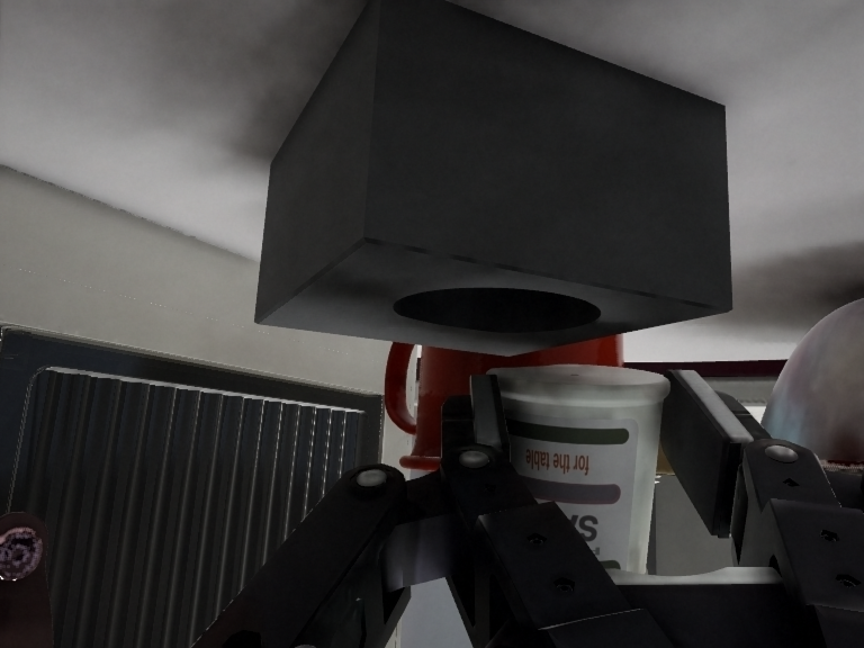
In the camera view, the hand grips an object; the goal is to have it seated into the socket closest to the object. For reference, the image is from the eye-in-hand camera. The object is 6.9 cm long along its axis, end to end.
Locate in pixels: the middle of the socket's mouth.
(495, 313)

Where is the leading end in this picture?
(575, 371)

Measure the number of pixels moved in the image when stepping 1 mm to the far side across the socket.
1.0

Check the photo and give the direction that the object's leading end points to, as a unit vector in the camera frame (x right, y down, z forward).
[0.02, -1.00, -0.06]

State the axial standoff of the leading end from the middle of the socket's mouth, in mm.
9.2 mm

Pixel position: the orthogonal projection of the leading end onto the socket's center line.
(494, 354)

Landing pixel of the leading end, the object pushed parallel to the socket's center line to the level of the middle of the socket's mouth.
(575, 335)

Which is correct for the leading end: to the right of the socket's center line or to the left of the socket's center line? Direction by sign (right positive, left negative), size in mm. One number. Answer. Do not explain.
18.8

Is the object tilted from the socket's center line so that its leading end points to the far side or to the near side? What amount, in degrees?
Near side, 14.9°

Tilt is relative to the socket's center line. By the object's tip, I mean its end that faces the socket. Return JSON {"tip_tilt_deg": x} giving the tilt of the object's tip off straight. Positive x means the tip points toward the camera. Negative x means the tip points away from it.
{"tip_tilt_deg": 14.9}

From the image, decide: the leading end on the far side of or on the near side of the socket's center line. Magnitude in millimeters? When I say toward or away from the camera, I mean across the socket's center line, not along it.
Far side, 24.4 mm

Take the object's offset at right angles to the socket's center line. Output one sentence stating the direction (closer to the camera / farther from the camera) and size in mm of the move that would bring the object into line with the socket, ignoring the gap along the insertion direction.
Move it 24.4 mm closer to the camera.
